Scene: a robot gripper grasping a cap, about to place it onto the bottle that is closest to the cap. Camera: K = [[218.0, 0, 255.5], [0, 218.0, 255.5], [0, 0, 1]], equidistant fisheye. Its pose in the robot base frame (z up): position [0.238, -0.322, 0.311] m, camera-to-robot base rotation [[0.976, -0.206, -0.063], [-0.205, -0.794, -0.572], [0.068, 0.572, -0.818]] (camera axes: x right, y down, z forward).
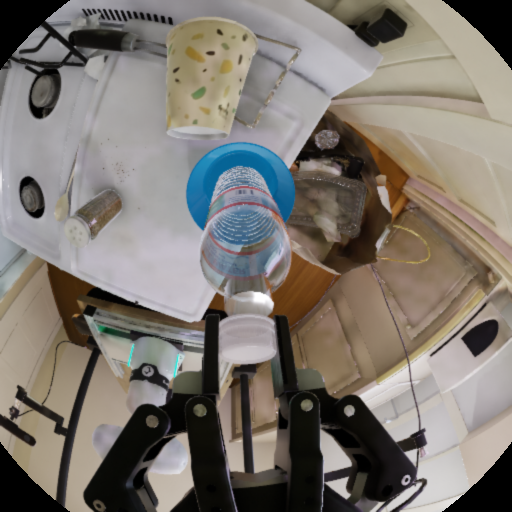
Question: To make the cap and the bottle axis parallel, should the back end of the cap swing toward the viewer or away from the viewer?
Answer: Toward

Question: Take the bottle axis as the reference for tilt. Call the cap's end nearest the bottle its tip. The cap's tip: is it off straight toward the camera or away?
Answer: Toward, by 9°.

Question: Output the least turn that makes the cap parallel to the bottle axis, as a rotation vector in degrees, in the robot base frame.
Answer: [-9, 1, 0]

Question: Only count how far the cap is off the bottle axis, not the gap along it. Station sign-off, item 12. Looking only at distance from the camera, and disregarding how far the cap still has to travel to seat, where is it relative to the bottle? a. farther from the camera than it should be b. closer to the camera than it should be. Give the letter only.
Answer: a

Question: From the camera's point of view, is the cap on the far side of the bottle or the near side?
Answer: The far side

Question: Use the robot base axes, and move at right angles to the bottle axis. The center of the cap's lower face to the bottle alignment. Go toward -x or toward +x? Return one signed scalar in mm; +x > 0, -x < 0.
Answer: 3.0

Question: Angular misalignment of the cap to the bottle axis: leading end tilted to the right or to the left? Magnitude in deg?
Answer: 1° left

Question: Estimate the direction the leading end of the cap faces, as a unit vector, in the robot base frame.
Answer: [0.02, 0.16, -0.99]

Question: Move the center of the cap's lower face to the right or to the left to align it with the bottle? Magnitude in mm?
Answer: 2.0 mm right

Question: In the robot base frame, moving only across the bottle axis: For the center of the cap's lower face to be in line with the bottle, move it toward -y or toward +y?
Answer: +y
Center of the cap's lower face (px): (246, 327)
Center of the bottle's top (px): (249, 309)
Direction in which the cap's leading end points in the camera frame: [-0.08, -0.70, 0.71]
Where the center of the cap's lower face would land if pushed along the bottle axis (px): (245, 315)
